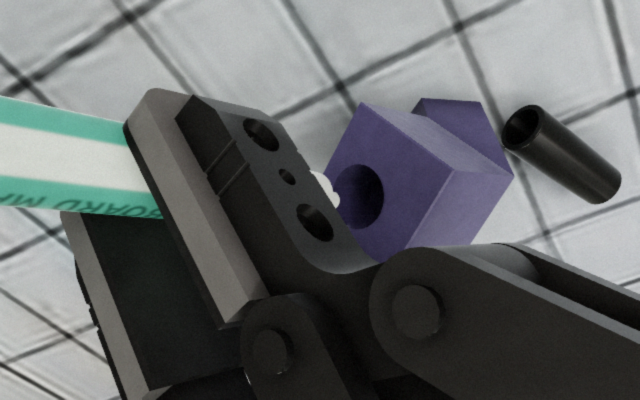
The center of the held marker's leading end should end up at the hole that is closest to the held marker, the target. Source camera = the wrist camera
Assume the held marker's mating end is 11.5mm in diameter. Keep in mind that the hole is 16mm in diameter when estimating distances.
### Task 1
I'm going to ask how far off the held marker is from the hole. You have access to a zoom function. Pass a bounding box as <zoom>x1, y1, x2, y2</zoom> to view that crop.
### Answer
<zoom>310, 140, 470, 300</zoom>
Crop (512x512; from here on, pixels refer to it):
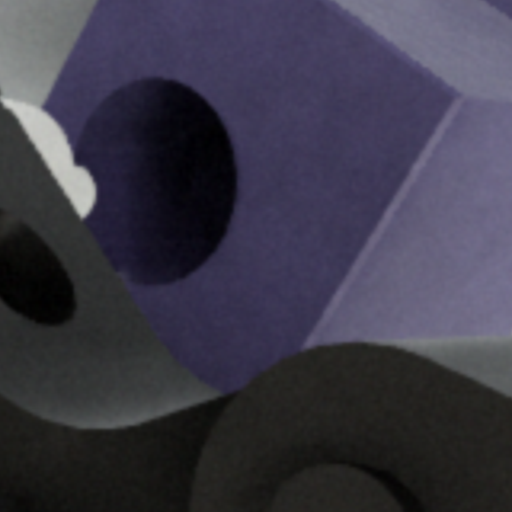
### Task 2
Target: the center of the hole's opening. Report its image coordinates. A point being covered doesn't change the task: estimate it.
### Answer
(150, 181)
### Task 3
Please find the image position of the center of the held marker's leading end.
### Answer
(89, 196)
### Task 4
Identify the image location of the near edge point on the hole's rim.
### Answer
(236, 183)
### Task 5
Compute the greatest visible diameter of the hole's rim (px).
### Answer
208 px
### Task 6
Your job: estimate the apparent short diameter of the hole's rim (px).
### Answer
165 px
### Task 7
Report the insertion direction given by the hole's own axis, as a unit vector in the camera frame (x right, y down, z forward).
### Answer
[0.65, 0.02, 0.76]
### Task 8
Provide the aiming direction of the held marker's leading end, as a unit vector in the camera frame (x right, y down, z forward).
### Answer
[0.63, 0.09, 0.77]
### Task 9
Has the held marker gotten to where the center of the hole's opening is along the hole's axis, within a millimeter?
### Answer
No
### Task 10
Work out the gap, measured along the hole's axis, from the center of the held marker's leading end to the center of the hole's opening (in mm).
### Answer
12 mm
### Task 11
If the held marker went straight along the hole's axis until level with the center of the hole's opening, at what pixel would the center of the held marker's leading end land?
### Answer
(187, 198)
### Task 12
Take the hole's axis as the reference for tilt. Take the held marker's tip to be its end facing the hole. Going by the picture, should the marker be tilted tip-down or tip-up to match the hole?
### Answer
tip-up
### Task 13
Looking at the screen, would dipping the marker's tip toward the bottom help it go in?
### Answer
No
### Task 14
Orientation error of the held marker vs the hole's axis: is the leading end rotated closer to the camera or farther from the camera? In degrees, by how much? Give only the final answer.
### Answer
Farther, 1.4 deg
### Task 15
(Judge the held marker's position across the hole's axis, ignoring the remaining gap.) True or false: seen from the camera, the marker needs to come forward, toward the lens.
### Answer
False
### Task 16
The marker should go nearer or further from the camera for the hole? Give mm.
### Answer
Further, 4 mm.
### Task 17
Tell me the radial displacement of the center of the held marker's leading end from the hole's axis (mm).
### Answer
4 mm
